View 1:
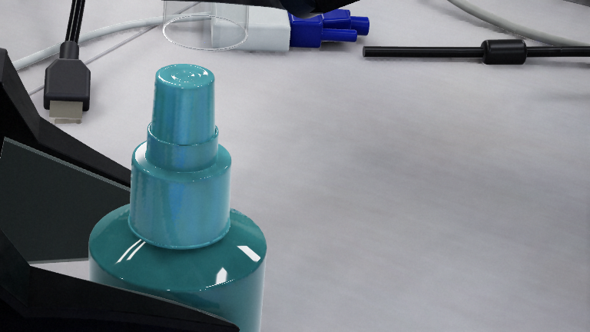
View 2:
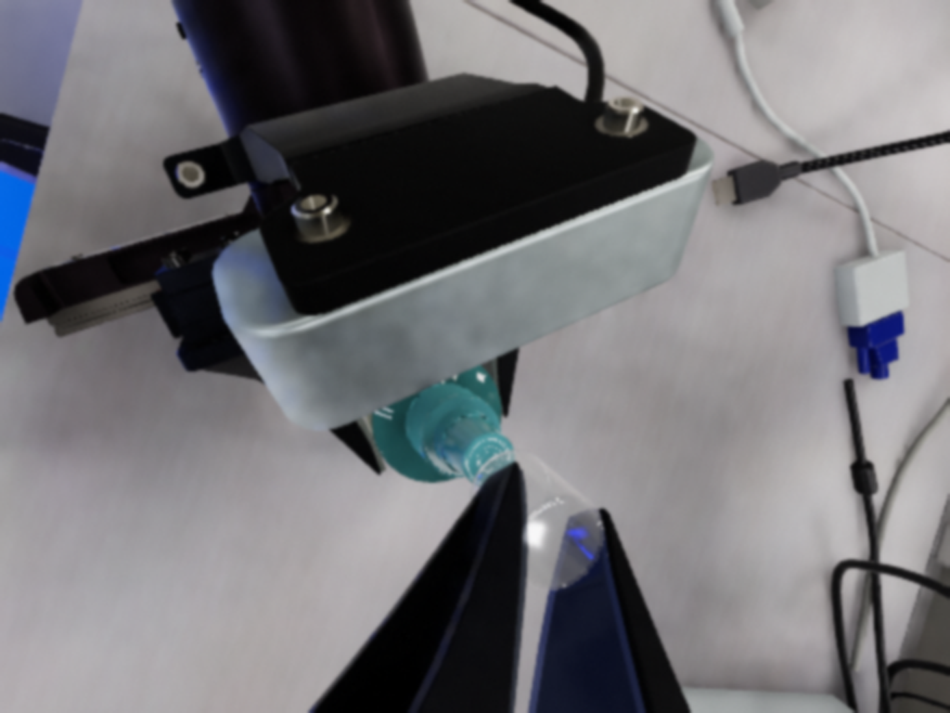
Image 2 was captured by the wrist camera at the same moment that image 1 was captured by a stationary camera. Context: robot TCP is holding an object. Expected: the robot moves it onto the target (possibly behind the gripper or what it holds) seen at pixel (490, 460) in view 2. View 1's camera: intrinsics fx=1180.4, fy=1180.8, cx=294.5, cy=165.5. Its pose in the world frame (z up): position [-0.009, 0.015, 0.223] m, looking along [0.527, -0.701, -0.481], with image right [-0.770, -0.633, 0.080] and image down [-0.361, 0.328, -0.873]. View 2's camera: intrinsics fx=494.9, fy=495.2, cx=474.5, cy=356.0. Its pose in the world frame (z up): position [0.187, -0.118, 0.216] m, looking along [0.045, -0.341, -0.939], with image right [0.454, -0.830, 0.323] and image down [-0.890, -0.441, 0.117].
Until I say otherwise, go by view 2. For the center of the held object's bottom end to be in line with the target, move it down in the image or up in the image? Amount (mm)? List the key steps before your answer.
Leading end at (511, 492), target at (490, 460)
Gap along the axis ≈ 11.0 mm
Pushed straight on, it lands at (494, 476)
Its miss has a component of 15.7 px down in the image
Scale that way ≈ 3.76 px/mm
Offset = 15.7 / 3.76 = 4.2 mm
So: 4.2 mm up

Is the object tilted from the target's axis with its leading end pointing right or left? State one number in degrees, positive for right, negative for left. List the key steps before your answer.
Leading end at (511, 492)
20 mm back along its center line: (548, 531)
If it were straight, that would be at (550, 529)
The difference has a component of 1.9 px left
At about 4.59 px/mm, that's 1.9 / 4.59 = 0.4 mm
Its back end leans asin(0.4 / 20) = 1° that way, so its leading end points right
So: 1

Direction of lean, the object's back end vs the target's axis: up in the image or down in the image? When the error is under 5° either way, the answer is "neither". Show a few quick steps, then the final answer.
Leading end at (511, 492)
20 mm back along its center line: (548, 531)
If it were straight, that would be at (550, 529)
The difference has a component of 1.0 px down in the image
At about 4.78 px/mm, that's 1.0 / 4.78 = 0.2 mm
Its back end leans asin(0.2 / 20) = 1° that way, so its leading end points up in the image
So: neither
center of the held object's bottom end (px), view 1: (205, 33)
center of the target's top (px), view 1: (185, 74)
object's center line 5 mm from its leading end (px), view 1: (206, 13)
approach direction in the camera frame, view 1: [-0.08, 0.87, 0.48]
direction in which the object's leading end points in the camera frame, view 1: [-0.09, 0.86, 0.50]
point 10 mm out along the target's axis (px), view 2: (504, 474)
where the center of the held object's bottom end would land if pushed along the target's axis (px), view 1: (203, 75)
